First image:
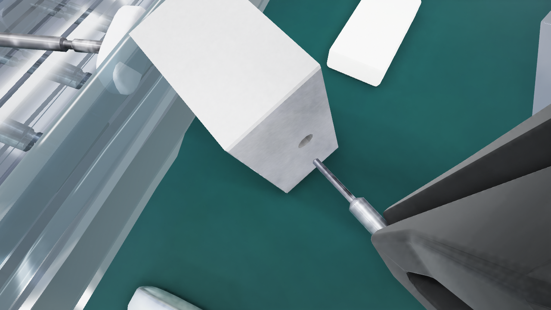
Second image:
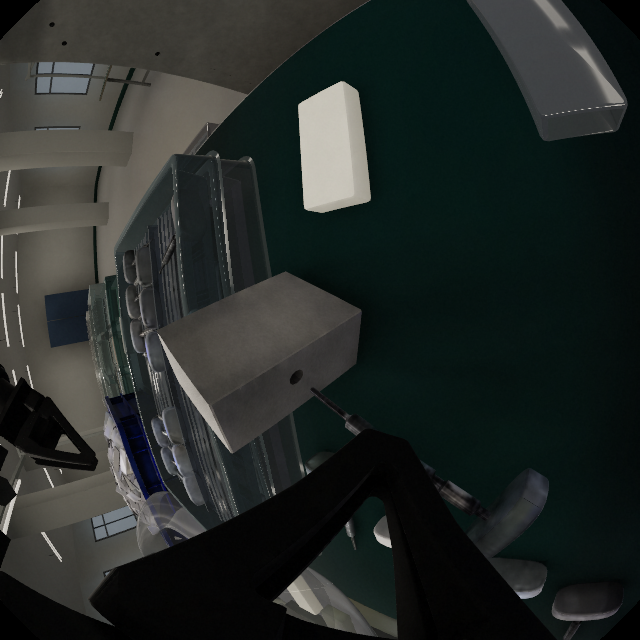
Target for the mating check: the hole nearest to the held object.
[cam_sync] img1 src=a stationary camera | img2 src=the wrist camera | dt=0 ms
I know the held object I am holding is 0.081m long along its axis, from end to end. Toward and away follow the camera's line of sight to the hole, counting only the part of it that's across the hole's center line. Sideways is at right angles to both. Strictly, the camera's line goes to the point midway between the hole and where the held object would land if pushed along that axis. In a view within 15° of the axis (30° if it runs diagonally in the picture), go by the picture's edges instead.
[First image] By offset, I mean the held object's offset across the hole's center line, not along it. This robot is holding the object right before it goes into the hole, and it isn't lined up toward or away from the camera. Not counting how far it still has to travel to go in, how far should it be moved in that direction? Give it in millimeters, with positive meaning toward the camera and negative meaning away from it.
+0.9 mm

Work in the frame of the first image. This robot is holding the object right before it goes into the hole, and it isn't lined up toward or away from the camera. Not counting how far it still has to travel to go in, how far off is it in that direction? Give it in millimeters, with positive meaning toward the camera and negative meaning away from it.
-0.9 mm
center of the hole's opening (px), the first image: x=305, y=141
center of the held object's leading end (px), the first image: x=314, y=159
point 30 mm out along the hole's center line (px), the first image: x=371, y=210
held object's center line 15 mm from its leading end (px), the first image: x=346, y=193
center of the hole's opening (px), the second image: x=296, y=377
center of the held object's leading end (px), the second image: x=311, y=389
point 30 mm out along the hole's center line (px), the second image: x=360, y=426
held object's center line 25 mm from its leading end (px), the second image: x=364, y=430
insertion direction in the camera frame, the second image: [-0.70, -0.42, 0.57]
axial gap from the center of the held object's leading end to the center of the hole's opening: 6.5 mm
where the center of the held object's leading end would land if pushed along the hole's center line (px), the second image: x=299, y=379
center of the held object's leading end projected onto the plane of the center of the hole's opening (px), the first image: x=301, y=146

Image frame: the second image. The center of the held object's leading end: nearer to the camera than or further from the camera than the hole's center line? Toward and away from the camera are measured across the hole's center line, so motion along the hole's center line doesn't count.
further

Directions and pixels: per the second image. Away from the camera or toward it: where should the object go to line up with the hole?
Toward it

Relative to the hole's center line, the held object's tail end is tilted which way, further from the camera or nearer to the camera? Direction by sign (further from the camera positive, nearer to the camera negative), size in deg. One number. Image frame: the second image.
0
